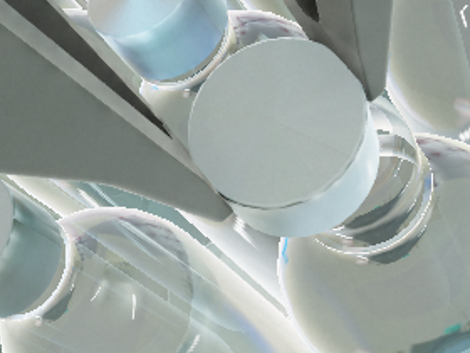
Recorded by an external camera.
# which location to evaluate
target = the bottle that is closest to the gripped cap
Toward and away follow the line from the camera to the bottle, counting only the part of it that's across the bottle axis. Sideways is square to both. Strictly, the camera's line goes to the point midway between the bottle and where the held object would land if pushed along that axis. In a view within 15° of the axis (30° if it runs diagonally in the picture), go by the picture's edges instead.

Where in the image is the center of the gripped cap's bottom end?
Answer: [296, 158]

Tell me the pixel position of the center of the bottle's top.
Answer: [337, 148]

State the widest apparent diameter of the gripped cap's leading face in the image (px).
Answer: 165

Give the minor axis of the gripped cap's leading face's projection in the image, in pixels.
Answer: 149

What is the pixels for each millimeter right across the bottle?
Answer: 5.8

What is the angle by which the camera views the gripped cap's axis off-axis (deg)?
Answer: 24

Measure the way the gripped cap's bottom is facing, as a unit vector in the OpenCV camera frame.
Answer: [0.31, 0.25, 0.92]

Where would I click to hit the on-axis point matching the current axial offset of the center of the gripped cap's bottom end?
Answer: [327, 132]

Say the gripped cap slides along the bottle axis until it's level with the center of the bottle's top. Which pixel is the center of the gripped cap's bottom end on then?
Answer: [307, 174]

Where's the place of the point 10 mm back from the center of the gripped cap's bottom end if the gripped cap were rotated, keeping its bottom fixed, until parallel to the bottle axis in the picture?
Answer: [275, 130]

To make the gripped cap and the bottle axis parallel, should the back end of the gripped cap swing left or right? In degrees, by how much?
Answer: 3 degrees left

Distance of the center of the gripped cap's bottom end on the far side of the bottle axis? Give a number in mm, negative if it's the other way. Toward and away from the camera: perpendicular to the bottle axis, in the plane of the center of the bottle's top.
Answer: -1

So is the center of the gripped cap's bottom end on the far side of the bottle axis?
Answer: No

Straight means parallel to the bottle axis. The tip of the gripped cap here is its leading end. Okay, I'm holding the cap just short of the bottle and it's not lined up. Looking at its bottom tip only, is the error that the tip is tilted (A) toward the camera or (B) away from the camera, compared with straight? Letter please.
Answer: B

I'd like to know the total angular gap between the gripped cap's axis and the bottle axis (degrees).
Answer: 11
